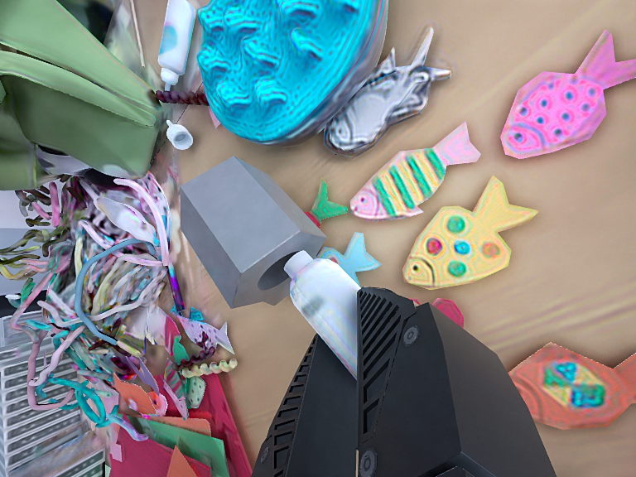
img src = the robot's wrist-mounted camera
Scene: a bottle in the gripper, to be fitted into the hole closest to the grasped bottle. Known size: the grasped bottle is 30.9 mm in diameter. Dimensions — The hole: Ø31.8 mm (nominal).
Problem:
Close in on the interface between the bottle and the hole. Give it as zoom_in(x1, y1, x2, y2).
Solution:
zoom_in(190, 160, 370, 340)
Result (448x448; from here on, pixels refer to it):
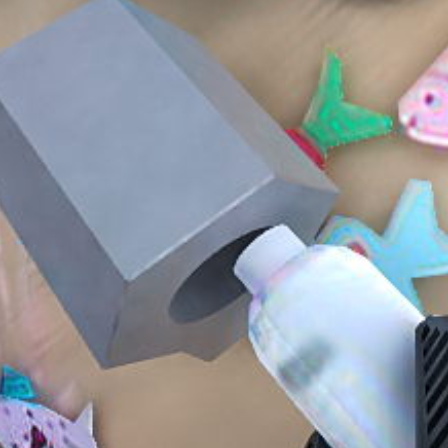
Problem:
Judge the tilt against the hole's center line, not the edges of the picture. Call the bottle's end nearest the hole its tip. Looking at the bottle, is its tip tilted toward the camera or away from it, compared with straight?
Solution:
toward
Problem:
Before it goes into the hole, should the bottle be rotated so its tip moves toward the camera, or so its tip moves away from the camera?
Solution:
It should be rotated so its tip moves away from the camera.
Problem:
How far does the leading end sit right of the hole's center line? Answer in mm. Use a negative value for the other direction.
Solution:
9
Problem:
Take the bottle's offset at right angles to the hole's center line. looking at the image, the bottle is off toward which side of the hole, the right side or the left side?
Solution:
the right side
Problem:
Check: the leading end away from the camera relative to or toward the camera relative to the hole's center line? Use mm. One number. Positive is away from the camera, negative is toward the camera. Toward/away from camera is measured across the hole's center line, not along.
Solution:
-4
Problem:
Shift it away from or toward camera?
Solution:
Away
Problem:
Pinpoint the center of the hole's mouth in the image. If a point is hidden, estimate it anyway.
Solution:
(229, 276)
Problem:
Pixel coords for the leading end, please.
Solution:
(261, 250)
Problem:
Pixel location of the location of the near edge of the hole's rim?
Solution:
(210, 256)
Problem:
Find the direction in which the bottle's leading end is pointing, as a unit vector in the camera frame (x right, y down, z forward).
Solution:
[-0.66, -0.67, 0.33]
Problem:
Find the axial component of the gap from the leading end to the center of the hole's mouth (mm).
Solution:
2 mm
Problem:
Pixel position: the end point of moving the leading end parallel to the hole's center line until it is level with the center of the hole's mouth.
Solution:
(257, 245)
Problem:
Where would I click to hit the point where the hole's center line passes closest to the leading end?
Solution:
(233, 281)
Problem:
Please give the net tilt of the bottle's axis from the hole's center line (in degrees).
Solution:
3 degrees
